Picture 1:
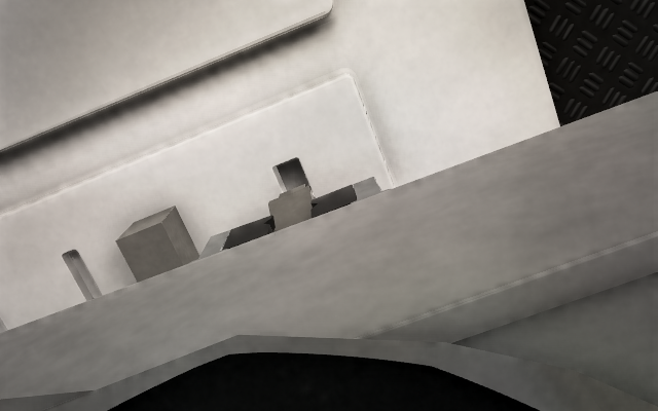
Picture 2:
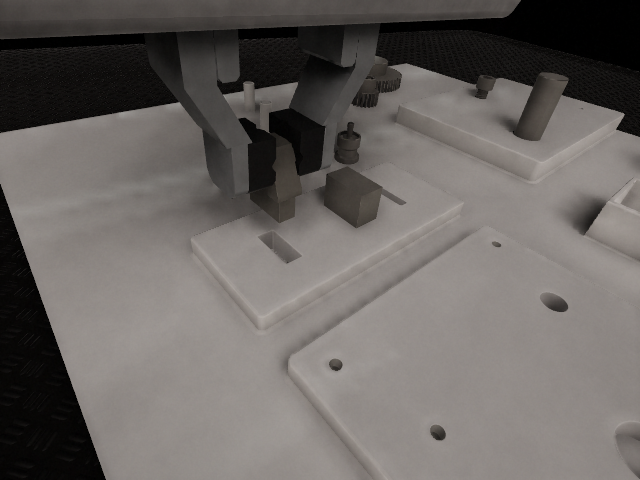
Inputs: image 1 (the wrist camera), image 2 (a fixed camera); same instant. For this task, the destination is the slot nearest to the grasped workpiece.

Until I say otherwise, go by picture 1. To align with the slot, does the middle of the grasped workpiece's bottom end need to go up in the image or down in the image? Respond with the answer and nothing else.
up

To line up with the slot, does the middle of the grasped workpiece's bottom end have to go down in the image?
no

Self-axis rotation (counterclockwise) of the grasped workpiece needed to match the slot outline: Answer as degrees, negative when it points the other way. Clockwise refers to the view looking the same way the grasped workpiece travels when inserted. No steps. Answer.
0

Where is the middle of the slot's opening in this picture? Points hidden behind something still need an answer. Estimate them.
[298, 195]

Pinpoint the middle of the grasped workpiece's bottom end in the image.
[306, 222]

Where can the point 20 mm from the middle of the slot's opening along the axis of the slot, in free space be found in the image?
[298, 215]

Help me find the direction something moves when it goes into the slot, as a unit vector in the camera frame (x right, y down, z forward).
[-0.05, -0.26, 0.96]

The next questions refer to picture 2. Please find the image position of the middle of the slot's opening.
[279, 245]

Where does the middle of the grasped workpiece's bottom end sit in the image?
[271, 207]

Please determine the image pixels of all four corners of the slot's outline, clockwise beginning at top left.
[256, 236], [272, 229], [302, 255], [286, 263]

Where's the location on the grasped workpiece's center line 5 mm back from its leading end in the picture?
[271, 195]

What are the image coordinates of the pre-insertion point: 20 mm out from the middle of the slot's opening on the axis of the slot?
[279, 202]

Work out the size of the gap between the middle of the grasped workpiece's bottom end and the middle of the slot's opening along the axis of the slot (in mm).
15.9 mm

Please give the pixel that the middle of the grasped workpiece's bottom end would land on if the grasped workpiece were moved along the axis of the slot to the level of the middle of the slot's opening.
[272, 241]

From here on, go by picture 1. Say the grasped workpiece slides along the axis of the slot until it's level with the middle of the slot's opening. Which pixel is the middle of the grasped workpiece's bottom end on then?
[306, 205]
